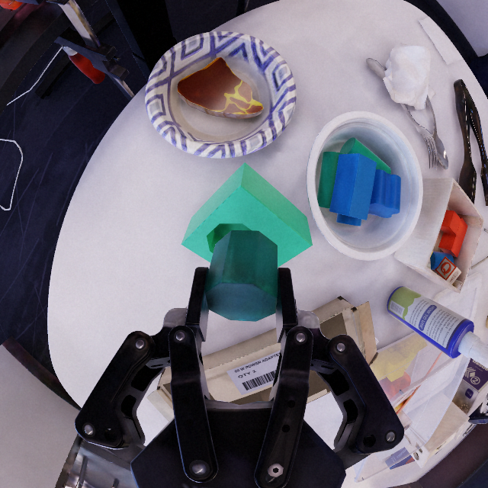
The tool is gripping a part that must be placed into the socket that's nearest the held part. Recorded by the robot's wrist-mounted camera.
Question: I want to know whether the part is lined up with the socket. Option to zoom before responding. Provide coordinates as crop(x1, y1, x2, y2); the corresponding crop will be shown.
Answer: crop(170, 120, 360, 310)
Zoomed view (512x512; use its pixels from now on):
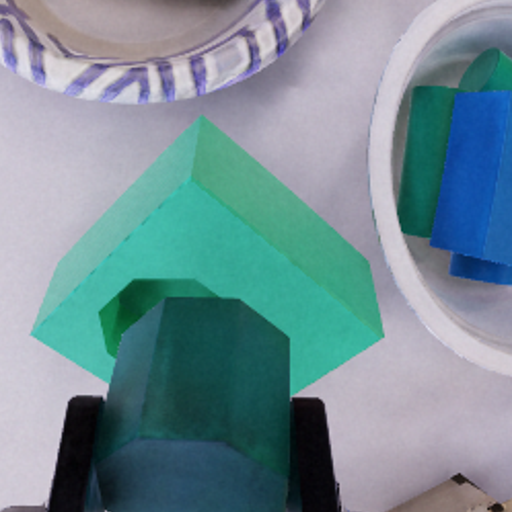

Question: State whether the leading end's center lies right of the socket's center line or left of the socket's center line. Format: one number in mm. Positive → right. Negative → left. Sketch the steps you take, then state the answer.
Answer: Leading end at (206, 358), socket at (170, 333)
Gap along the axis ≈ 27.4 mm
Pushed straight in, it lands at (213, 286)
Its miss has a component of 36.5 px right
Scale that way ≈ 3.57 px/mm
Offset = 36.5 / 3.57 = 10.2 mm
So: 10.2

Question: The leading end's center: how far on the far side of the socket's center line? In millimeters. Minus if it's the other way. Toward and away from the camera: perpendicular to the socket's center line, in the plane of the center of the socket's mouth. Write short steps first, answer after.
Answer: Leading end at (206, 358), socket at (170, 333)
Gap along the axis ≈ 27.4 mm
Pushed straight in, it lands at (213, 286)
Its miss has a component of 52.3 px toward the camera
Scale that way ≈ 2.67 px/mm
Offset = 52.3 / 2.67 = 19.6 mm
So: -19.6
